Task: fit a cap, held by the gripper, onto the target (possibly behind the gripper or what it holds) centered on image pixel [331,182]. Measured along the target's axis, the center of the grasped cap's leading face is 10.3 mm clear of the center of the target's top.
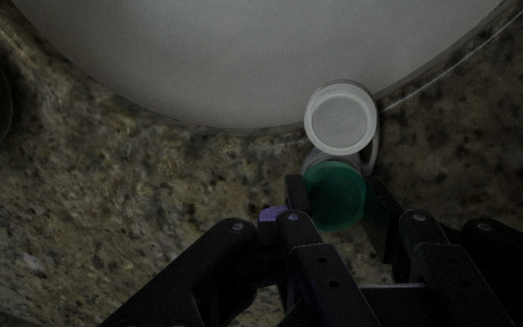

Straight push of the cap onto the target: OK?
No. Tilt the cap's tail end 15° left and 11° farther from the camera, pivoting on its leading end. Then push it straight on.
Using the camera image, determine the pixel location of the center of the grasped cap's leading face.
(329, 192)
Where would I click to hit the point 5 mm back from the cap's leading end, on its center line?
(332, 197)
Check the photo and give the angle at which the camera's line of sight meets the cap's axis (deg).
26°
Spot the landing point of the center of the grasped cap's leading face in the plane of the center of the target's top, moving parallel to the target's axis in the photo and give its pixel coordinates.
(332, 181)
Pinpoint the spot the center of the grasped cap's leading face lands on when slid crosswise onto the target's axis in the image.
(329, 193)
